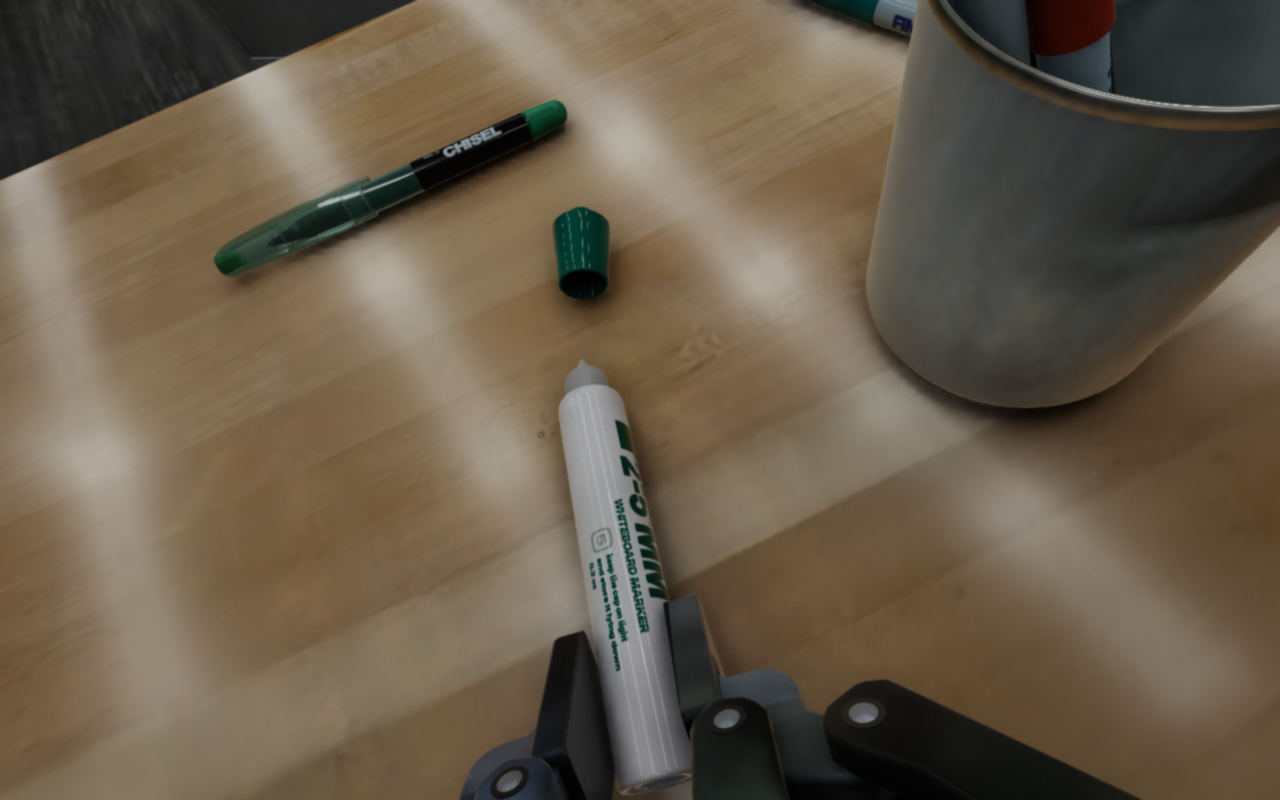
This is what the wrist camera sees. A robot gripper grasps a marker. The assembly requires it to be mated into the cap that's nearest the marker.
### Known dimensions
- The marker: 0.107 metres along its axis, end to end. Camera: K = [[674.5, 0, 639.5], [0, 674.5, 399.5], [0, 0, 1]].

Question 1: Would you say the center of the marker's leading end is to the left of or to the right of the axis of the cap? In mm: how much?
1.6 mm left

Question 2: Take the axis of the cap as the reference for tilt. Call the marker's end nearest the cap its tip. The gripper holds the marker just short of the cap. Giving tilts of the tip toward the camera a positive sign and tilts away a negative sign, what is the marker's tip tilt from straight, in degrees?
-9°

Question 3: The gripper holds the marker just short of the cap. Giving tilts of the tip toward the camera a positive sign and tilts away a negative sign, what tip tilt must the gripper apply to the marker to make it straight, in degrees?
+9°

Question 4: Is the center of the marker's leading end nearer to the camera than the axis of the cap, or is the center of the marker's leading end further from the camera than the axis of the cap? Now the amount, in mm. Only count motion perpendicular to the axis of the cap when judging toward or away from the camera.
0.5 mm further

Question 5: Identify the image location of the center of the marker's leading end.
(581,360)

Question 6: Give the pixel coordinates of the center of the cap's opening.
(583,284)

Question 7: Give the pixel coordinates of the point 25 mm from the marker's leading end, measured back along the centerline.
(595,432)

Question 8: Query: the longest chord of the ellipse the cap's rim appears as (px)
46

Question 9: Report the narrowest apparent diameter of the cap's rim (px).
28

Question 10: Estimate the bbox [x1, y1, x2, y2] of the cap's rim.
[560, 270, 606, 298]

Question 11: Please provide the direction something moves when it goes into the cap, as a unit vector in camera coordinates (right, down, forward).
[-0.08, -0.88, 0.46]

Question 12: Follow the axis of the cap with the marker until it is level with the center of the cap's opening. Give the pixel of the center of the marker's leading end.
(578,285)

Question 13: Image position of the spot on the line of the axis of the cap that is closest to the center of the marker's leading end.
(587,359)

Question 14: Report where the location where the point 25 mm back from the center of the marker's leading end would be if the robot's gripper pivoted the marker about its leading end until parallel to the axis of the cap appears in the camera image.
(584,441)
